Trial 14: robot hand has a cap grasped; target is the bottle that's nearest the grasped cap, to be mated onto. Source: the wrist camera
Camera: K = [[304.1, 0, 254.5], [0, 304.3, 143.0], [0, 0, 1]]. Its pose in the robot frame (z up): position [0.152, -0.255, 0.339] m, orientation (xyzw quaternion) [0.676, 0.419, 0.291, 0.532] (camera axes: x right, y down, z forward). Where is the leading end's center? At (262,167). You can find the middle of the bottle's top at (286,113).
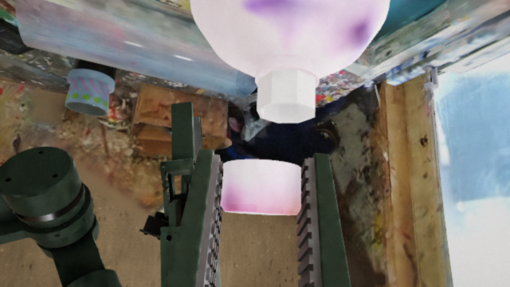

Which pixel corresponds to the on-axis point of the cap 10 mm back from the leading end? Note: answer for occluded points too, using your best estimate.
(261,195)

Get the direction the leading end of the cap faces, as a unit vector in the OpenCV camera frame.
[0.05, -0.96, 0.26]

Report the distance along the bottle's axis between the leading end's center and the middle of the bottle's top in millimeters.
20.7 mm

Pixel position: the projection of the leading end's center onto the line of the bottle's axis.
(284,168)

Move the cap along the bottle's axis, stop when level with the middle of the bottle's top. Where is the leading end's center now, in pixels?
(264,112)

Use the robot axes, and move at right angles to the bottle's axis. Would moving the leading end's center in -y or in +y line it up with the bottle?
+y

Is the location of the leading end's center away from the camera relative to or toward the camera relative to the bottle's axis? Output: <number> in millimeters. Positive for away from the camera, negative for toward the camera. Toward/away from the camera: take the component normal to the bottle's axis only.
-0.5

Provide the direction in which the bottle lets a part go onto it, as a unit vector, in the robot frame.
[0.00, 0.00, -1.00]

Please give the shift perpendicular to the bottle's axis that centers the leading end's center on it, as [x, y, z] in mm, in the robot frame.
[3.9, 6.9, 0.0]

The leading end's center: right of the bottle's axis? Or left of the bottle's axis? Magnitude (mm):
7.9 mm left

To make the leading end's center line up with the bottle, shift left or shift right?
Right
